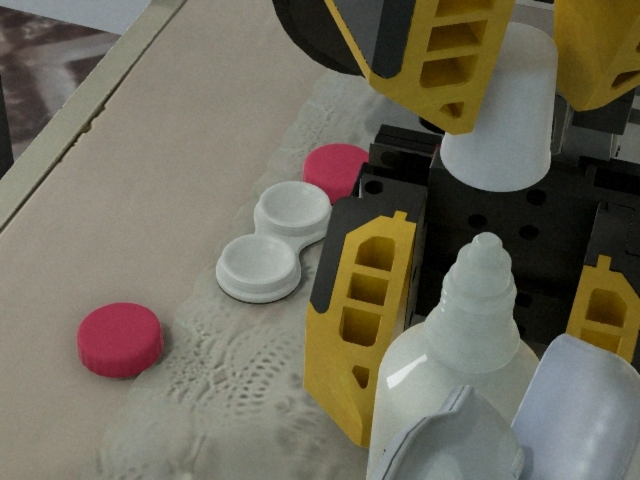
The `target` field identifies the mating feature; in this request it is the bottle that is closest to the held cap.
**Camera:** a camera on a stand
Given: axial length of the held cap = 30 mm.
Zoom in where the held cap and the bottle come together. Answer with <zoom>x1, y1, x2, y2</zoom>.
<zoom>360, 0, 640, 280</zoom>
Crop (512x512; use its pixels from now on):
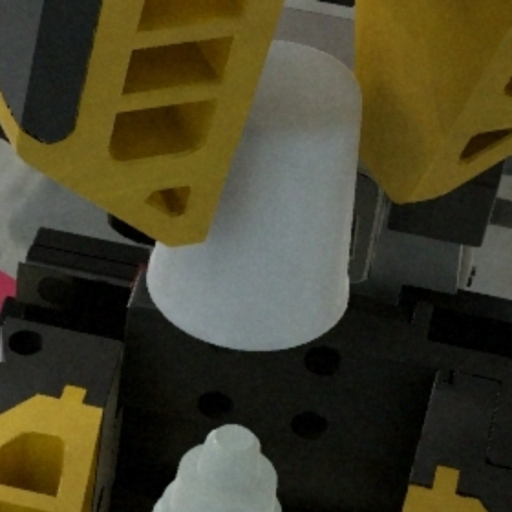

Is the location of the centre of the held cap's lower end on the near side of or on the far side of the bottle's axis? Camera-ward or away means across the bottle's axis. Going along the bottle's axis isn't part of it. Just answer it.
far side

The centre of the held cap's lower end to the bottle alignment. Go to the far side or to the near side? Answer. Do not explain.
near side

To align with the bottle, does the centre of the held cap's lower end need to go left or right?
right
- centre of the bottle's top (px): [234, 437]
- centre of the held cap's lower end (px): [246, 288]
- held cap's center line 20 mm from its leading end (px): [265, 155]
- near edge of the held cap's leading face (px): [237, 351]
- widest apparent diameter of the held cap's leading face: 202 px
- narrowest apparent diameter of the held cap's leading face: 123 px
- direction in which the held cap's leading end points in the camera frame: [-0.03, 0.74, 0.67]
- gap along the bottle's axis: 22.1 mm
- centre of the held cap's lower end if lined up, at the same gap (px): [255, 302]
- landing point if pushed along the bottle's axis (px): [226, 422]
